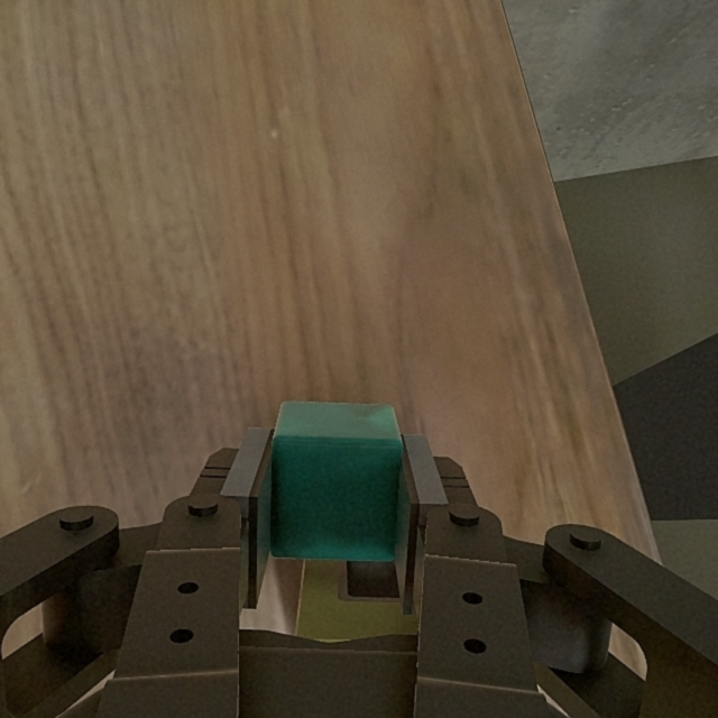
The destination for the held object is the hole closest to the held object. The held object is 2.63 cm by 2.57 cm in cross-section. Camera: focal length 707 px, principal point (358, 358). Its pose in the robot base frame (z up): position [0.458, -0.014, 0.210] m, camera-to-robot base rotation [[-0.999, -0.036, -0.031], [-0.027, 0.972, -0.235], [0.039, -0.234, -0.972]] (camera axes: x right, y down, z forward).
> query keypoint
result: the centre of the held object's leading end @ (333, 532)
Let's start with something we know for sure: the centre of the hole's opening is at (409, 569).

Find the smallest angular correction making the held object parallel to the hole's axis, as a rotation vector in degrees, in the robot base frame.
[6, 0, 0]

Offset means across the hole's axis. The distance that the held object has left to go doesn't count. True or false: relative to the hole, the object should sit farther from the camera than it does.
False

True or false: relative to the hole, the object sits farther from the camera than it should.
True

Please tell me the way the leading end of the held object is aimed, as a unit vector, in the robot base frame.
[0.01, 0.89, -0.46]

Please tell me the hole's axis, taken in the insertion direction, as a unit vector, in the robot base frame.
[0.00, 0.93, -0.36]

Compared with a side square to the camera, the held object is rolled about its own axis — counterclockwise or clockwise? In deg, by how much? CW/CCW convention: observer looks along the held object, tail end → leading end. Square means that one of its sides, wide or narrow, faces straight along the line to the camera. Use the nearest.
counterclockwise, 1.0°

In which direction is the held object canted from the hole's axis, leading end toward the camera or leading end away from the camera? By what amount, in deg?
away, 6.1°

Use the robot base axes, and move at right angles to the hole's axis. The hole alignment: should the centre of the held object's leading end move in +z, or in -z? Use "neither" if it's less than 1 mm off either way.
+z

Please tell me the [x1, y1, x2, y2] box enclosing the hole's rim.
[346, 544, 483, 600]

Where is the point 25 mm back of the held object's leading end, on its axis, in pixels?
(337, 427)

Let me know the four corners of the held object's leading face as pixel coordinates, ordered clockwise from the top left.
(278, 505), (387, 509), (396, 564), (268, 560)

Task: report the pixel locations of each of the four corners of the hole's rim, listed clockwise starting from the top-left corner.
(346, 544), (460, 547), (483, 600), (347, 596)

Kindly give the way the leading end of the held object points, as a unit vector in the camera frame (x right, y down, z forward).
[-0.05, 0.97, 0.24]

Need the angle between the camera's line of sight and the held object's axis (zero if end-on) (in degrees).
62.4°

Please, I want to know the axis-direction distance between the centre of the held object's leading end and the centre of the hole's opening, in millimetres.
7.3 mm

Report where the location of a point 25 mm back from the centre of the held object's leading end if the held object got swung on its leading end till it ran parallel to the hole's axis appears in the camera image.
(337, 423)

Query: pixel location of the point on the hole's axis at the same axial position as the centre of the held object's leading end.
(410, 538)

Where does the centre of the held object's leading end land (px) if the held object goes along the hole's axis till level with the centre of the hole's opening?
(331, 564)
